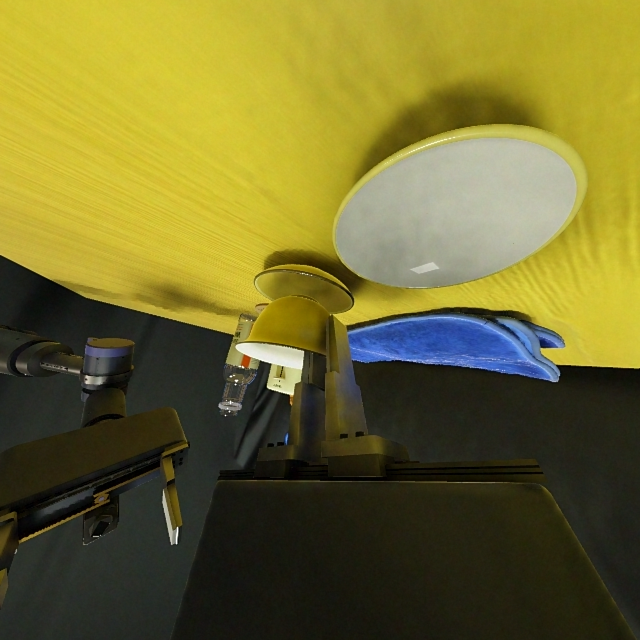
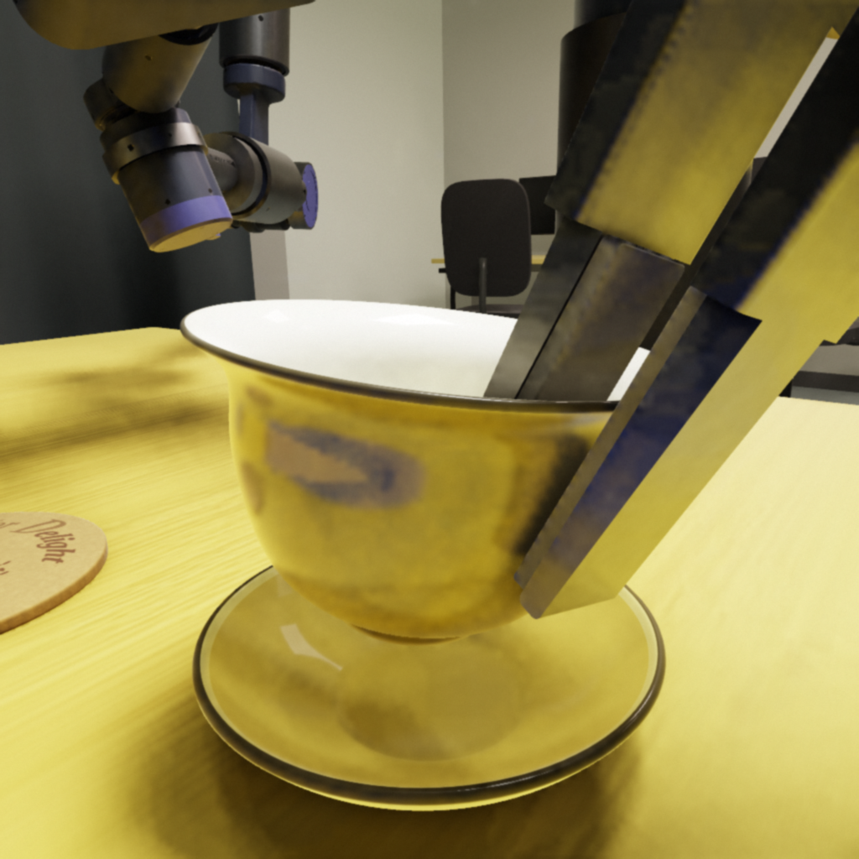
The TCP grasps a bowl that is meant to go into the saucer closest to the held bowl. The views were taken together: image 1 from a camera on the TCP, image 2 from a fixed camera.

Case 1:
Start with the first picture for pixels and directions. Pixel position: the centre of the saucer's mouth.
[304, 297]

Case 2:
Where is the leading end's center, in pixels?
[303, 303]

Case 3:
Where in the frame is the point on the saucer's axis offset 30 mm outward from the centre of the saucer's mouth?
[297, 327]

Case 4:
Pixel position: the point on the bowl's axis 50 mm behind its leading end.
[291, 353]

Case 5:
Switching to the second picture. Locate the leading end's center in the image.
[409, 599]

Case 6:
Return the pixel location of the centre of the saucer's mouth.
[427, 618]

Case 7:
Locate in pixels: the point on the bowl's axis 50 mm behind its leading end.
[436, 366]

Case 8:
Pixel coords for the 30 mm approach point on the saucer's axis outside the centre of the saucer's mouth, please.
[424, 485]

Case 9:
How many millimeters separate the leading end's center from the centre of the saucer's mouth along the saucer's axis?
4 mm

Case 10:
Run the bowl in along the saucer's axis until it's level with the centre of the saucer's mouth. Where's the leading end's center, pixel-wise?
[410, 617]

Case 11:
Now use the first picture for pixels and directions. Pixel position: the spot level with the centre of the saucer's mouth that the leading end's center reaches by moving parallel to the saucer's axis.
[304, 299]

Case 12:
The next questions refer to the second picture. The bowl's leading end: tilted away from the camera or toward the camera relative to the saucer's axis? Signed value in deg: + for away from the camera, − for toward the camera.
1

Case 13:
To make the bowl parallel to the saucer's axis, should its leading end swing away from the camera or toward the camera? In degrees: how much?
Toward, 1°

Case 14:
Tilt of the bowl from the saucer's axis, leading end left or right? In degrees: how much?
Left, 7°

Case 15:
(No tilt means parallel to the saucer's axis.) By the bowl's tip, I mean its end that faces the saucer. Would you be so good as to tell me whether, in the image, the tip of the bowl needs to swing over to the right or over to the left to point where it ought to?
It needs to swing 7° over to the right.

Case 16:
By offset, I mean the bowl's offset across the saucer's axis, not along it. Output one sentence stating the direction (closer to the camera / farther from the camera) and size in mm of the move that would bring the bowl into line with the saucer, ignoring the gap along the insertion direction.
Move it 1 mm closer to the camera.

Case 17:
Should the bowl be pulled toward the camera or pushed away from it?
pulled
